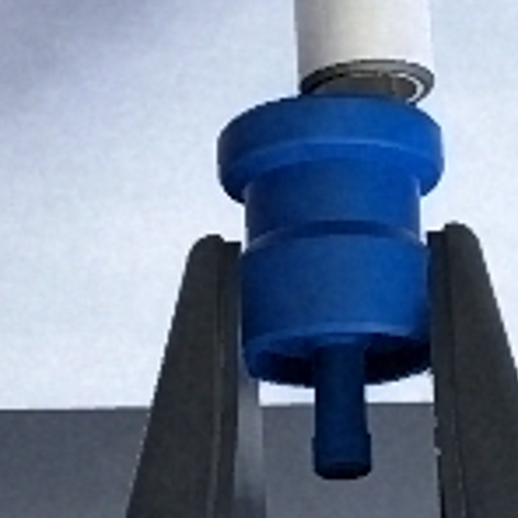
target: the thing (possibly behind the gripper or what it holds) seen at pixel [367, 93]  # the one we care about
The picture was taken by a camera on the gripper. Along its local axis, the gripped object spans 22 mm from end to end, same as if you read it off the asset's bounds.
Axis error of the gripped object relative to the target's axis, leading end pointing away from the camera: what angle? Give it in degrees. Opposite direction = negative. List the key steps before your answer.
Leading end at [329, 132]
20 mm back along its center line: [342, 446]
If it were straight, that would be at [351, 447]
The difference has a component of 1.8 px nearer to the camera
At about 3.88 px/mm, that's 1.8 / 3.88 = 0.5 mm
Its rear end leans asin(0.5 / 20) = 1° that way, so its leading end points further from the camera
=> 1

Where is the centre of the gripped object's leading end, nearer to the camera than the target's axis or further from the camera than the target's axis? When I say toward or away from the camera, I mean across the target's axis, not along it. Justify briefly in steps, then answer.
Leading end at [329, 132], target at [367, 93]
Gap along the axis ≈ 1.7 mm
Pushed straight on, it lands at [327, 106]
Its miss has a component of 10.4 px further from the camera
Scale that way ≈ 5.77 px/mm
Offset = 10.4 / 5.77 = 1.8 mm
=> Further
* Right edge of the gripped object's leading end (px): [442, 127]
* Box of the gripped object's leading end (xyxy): [217, 89, 442, 172]
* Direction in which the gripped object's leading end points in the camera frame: [-0.03, -0.95, 0.32]
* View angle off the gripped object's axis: 69°
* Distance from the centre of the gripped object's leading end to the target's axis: 3.1 mm
